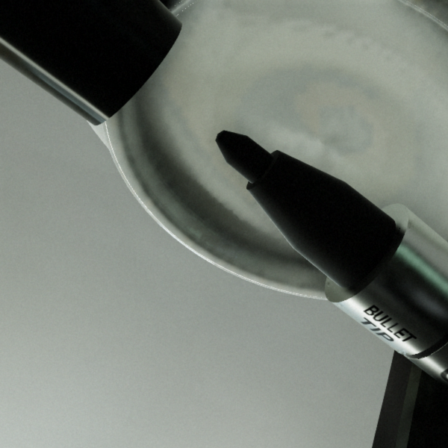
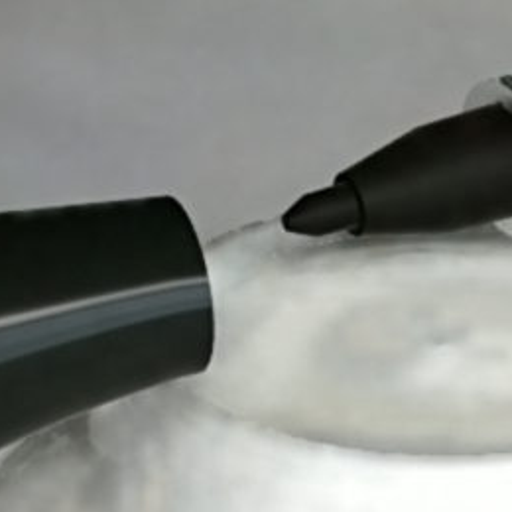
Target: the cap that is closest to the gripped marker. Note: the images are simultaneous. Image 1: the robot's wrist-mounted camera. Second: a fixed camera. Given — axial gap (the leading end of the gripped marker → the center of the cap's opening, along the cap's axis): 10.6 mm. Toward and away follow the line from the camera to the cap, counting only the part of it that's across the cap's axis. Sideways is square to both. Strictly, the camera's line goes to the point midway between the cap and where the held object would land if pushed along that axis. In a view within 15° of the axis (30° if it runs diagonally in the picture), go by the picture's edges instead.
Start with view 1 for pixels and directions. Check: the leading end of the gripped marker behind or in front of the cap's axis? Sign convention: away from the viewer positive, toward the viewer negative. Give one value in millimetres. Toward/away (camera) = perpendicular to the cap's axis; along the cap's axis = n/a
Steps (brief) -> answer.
View 1: leading end at (217, 133), cap at (136, 72)
View 2: leading end at (282, 224), cap at (182, 284)
Let g be the gap along the axis, d the offset away from view 1's camera, and s the offset downward in view 1
s ≈ -0.5 mm
In view 1 it looks 11.1 mm out along the axis: 0.99 g - 0.17 d = 11.1
In view 2 it looks -3.8 mm across the axis (down is positive): 0.97 d - 0.26 s = -3.8
Solving: g = 10.5 mm, d = -4.1 mm
Answer: -4.1
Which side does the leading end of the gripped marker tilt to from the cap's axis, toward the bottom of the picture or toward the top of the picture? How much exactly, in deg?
down, 1 deg
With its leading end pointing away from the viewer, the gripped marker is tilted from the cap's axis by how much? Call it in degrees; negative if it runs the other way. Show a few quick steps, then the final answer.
Leading end at (217, 133)
30 mm back along its center line: (399, 279)
If it were straight, that would be at (387, 274)
The difference has a component of 14.0 px toward the viewer
At about 3.98 px/mm, that's 14.0 / 3.98 = 3.5 mm
Its tail end leans asin(3.5 / 30) = 7° that way, so its leading end points away from the viewer
Answer: 7
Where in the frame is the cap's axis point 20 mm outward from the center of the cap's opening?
(264, 178)
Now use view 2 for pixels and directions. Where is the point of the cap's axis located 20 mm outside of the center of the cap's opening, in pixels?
(392, 247)
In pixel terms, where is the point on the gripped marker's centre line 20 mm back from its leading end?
(470, 169)
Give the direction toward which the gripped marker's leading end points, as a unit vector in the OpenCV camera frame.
[-0.83, 0.30, -0.48]
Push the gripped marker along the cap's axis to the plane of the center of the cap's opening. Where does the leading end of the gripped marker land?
(168, 242)
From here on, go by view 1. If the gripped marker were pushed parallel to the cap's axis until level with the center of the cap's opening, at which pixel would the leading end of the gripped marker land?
(144, 73)
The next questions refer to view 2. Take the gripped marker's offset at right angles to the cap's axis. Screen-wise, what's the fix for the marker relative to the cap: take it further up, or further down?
Take it further down on the screen.
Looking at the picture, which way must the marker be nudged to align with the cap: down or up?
Down
